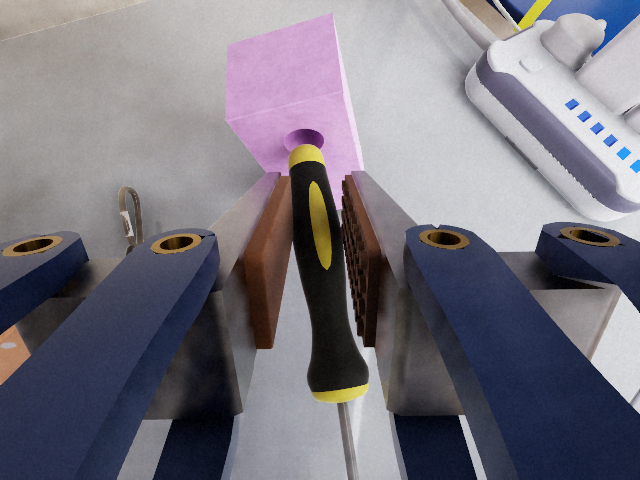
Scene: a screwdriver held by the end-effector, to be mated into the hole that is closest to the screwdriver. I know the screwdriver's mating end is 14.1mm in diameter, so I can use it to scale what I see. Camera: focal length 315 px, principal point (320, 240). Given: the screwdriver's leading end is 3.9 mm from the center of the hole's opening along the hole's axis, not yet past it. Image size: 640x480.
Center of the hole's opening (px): (304, 142)
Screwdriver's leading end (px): (304, 150)
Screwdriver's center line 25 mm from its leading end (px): (313, 210)
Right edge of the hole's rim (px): (324, 140)
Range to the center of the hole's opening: 12.6 cm
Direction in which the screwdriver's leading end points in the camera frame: [-0.14, -0.93, 0.35]
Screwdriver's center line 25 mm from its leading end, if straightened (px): (308, 211)
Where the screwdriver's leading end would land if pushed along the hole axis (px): (303, 142)
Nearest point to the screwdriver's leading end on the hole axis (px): (304, 150)

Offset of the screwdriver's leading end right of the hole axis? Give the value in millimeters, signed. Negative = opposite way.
0

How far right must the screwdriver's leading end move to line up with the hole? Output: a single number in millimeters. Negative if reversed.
0

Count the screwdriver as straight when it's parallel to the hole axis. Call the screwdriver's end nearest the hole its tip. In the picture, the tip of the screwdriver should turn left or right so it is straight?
right

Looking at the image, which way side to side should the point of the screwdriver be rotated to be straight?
Right

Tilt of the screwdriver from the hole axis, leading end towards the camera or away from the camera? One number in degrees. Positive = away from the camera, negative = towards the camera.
1

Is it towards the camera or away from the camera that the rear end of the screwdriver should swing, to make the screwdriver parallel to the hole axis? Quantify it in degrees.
1° away
